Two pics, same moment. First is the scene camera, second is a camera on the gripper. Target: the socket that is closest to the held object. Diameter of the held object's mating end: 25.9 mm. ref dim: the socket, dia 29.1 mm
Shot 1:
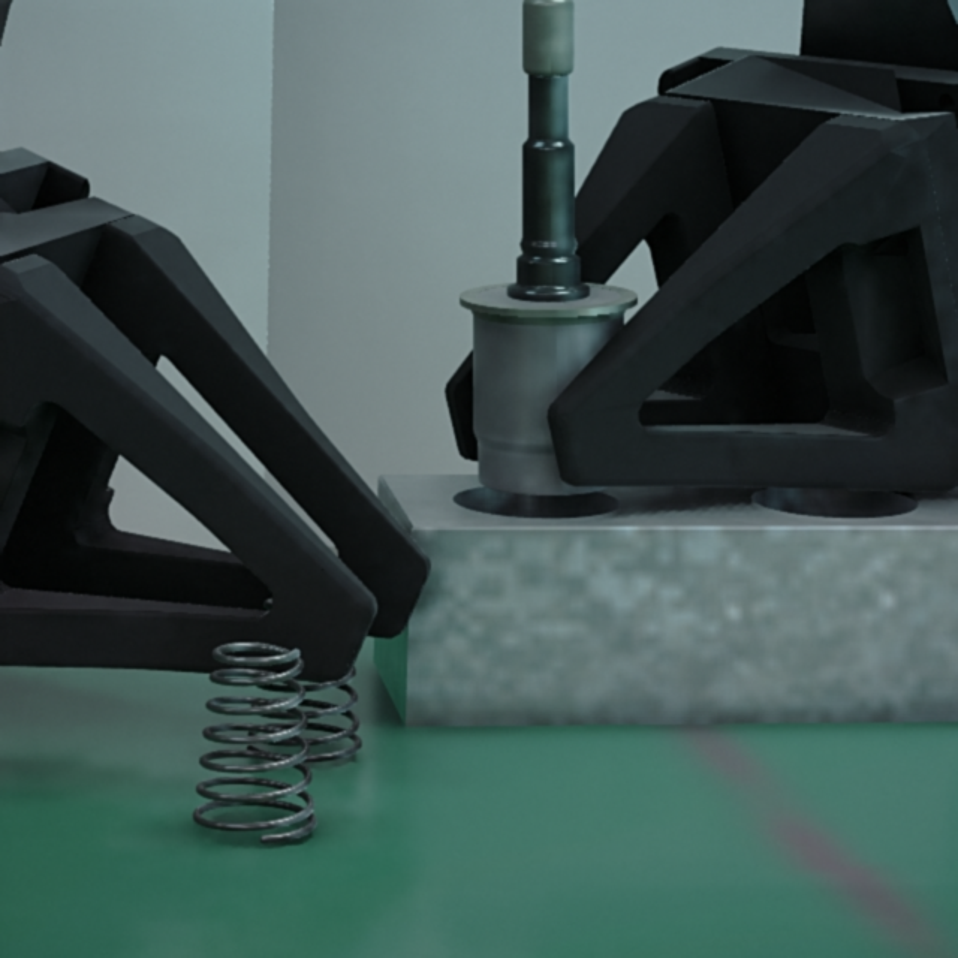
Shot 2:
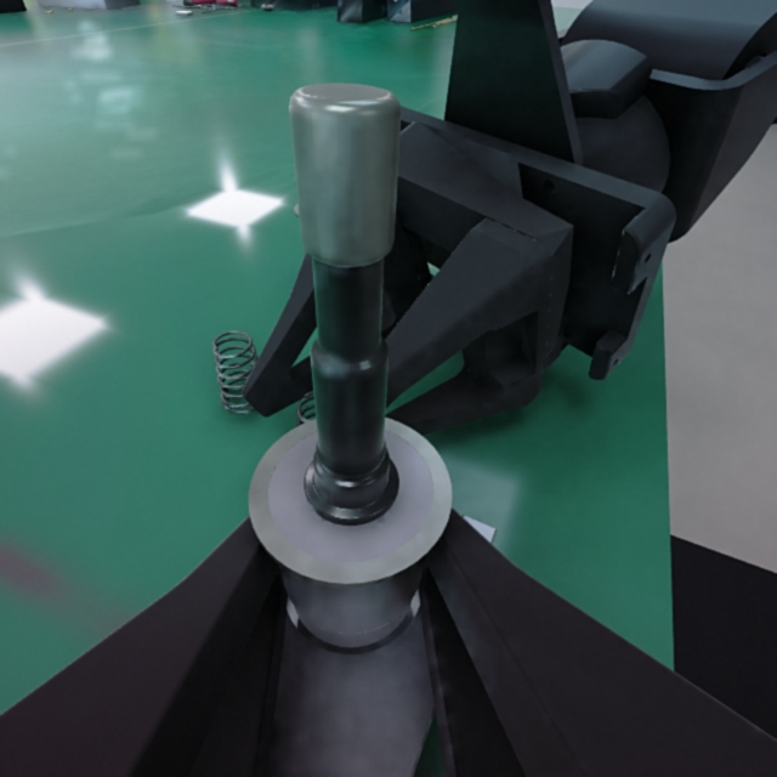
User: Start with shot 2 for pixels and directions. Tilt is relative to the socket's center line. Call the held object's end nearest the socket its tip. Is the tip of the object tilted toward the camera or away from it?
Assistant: toward

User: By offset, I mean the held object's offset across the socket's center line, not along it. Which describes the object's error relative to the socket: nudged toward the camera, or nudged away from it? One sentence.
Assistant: It's nudged toward the camera.

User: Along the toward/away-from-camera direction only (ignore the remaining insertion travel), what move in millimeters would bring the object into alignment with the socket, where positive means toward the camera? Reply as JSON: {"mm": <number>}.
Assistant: {"mm": -2.4}
